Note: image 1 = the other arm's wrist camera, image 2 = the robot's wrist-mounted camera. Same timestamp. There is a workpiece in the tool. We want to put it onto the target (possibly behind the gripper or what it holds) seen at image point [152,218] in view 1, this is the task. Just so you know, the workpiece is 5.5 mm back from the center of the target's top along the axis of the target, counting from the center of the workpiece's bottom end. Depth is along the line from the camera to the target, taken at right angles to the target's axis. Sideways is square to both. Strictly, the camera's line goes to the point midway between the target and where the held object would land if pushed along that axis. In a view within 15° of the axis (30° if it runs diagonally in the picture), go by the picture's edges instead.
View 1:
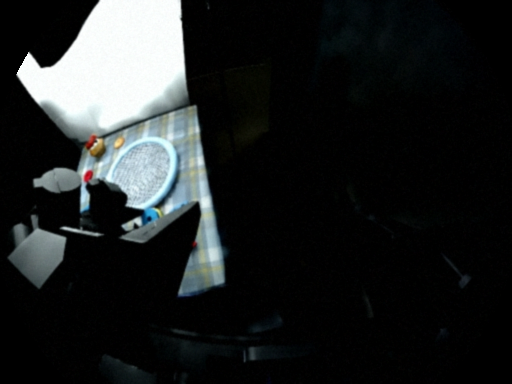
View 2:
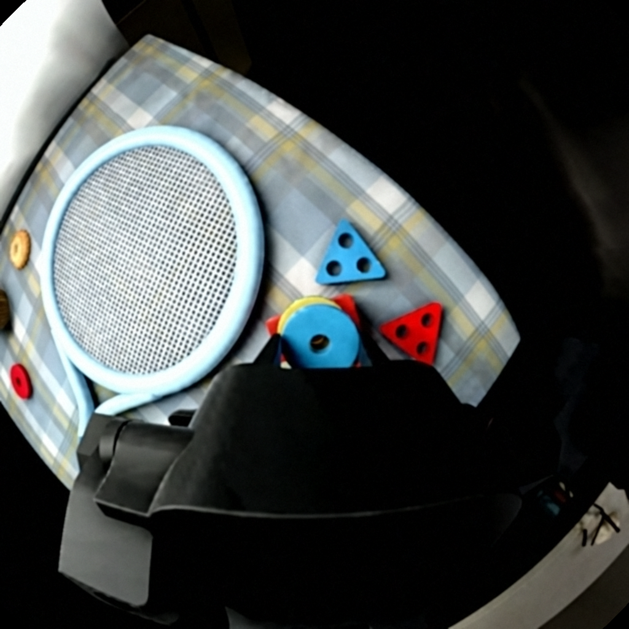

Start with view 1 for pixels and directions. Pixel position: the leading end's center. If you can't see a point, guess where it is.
[151, 219]

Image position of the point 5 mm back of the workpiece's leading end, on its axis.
[150, 219]

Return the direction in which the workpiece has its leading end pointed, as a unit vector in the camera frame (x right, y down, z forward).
[0.08, 0.25, 0.96]

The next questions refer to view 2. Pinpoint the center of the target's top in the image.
[314, 334]

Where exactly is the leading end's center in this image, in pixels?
[319, 339]

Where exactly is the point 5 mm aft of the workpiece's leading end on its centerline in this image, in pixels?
[320, 343]

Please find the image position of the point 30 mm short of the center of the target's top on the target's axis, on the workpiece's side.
[314, 344]

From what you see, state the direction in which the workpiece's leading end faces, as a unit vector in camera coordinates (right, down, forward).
[-0.01, -0.26, 0.97]

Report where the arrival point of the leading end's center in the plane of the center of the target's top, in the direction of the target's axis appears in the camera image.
[319, 338]

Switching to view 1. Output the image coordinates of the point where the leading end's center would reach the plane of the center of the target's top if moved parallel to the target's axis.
[152, 220]

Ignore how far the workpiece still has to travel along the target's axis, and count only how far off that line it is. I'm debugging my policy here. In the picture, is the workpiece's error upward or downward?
Downward

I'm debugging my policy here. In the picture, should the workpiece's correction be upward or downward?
Upward

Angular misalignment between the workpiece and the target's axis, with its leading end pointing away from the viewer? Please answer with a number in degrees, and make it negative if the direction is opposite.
-1.8

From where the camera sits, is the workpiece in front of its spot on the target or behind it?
in front

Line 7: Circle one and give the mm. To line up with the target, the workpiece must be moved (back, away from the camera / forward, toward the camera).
Back, away from the camera, 2.4 mm

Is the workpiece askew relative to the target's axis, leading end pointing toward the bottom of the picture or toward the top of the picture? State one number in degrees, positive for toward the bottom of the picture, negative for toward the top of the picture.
-9.0

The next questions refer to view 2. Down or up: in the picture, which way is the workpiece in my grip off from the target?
down
